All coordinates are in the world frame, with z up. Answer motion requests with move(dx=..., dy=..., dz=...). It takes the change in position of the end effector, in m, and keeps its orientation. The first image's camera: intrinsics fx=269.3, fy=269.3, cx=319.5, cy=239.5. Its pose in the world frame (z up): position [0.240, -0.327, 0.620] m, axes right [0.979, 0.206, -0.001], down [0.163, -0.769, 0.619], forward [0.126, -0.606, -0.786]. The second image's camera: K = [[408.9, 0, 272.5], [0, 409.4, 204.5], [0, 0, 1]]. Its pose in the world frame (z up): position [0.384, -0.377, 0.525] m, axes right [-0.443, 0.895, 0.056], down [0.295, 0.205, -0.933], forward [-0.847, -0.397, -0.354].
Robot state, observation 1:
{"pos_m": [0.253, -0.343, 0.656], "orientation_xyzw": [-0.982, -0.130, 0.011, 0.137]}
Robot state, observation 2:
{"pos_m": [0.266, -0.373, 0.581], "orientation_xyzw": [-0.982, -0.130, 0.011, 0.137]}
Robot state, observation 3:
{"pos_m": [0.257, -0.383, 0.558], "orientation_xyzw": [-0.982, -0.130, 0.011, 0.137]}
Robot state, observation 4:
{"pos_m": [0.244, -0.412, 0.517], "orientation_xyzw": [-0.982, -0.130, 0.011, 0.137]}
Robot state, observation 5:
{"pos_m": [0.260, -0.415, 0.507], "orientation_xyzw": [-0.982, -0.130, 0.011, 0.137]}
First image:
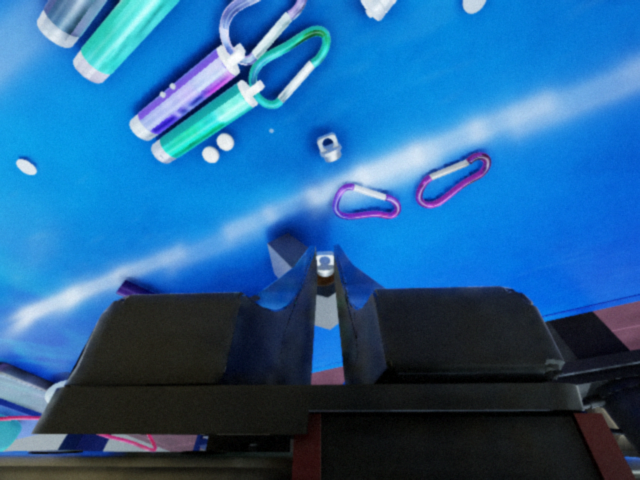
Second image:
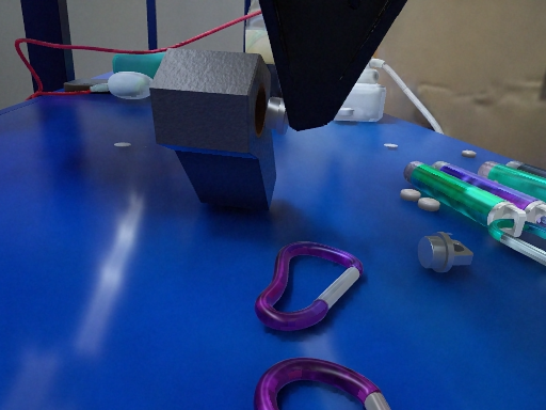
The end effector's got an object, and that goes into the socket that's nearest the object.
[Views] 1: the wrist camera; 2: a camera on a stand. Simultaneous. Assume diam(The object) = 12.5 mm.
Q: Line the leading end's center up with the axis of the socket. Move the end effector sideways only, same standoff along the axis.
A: move(dx=-0.002, dy=0.000, dz=0.000)
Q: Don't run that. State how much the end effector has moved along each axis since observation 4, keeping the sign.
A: [0.016, -0.003, -0.010]
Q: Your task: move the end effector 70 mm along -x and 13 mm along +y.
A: move(dx=-0.070, dy=0.013, dz=0.000)
